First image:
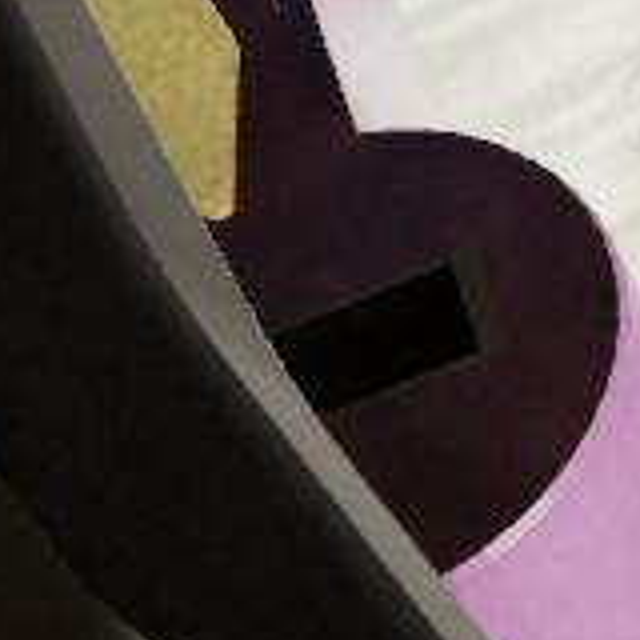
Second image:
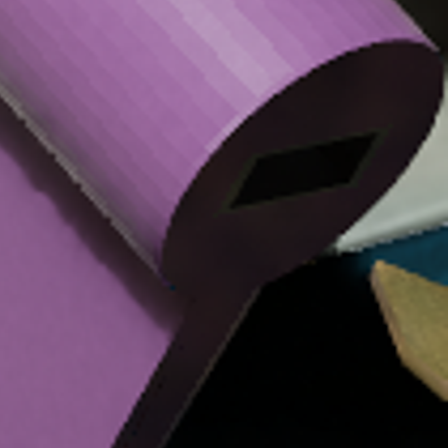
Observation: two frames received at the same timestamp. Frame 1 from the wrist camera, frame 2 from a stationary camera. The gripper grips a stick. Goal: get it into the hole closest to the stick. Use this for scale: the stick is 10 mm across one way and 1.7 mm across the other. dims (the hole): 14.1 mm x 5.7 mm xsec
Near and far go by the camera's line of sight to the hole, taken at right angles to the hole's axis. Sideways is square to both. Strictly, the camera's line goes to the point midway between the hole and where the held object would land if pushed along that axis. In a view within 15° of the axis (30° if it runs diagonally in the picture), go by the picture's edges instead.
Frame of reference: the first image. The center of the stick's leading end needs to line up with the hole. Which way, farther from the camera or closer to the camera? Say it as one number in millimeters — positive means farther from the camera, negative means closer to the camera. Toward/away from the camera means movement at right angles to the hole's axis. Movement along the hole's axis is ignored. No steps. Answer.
-2.1
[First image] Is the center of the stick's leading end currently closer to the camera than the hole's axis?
no
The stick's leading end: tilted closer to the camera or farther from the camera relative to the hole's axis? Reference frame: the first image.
farther
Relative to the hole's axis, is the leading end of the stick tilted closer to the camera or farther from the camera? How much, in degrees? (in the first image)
farther, 7 deg
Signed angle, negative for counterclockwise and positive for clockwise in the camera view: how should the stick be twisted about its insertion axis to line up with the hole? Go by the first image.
11°
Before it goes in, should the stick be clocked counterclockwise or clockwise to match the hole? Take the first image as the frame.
clockwise
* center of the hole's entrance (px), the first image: [327, 362]
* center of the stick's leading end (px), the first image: [218, 204]
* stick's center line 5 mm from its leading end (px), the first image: [174, 144]
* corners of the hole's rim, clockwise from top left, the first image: [182, 373], [451, 262], [479, 350], [201, 463]
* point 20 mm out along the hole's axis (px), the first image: [149, 82]
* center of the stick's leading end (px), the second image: [375, 270]
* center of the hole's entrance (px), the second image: [304, 170]
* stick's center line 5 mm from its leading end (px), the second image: [417, 306]
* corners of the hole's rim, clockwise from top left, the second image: [258, 157], [378, 131], [348, 183], [228, 209]
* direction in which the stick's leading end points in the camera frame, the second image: [-0.59, -0.59, 0.54]
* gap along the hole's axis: 10.0 mm
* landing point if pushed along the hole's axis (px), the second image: [300, 186]
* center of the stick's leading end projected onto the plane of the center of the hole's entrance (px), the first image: [304, 338]
